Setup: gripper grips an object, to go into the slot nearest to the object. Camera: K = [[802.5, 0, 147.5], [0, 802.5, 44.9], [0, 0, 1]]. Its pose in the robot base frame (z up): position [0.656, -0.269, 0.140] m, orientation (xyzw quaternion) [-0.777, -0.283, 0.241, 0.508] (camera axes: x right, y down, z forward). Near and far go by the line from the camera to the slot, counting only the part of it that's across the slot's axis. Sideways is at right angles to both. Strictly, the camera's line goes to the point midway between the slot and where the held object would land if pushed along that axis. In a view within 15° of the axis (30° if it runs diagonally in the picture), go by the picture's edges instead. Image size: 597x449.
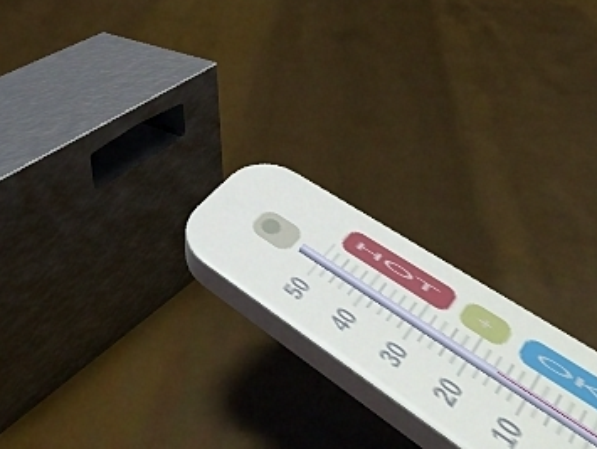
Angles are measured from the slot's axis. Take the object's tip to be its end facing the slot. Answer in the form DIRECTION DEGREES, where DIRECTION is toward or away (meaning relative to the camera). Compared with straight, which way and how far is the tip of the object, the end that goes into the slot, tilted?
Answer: toward 10

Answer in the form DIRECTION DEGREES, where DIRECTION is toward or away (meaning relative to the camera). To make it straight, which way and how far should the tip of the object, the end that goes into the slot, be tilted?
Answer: away 10

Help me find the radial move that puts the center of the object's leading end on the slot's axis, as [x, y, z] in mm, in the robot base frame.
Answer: [0.0, 7.8, 1.8]

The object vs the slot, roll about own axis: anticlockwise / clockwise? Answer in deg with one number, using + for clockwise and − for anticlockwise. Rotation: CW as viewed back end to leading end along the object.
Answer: -11

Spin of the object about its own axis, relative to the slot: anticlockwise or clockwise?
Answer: Anticlockwise

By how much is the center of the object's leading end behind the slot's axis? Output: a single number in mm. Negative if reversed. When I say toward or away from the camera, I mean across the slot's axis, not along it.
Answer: -4.9

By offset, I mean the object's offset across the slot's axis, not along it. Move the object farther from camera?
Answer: Yes

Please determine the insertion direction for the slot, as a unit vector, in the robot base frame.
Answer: [-1.00, 0.00, 0.00]

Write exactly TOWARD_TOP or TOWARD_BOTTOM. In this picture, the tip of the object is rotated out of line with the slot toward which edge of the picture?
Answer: TOWARD_TOP

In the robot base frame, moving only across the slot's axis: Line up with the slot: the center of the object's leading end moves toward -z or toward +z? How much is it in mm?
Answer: +z, 1.8 mm

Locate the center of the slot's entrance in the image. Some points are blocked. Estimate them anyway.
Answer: [140, 143]

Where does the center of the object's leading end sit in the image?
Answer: [213, 202]

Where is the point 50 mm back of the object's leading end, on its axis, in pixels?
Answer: [431, 346]

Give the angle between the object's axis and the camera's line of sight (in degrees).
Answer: 67°

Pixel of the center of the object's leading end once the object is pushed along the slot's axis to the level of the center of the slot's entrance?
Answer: [118, 162]

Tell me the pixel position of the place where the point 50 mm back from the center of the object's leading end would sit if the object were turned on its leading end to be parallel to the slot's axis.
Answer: [440, 297]

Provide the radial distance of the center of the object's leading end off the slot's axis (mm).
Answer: 8.0 mm
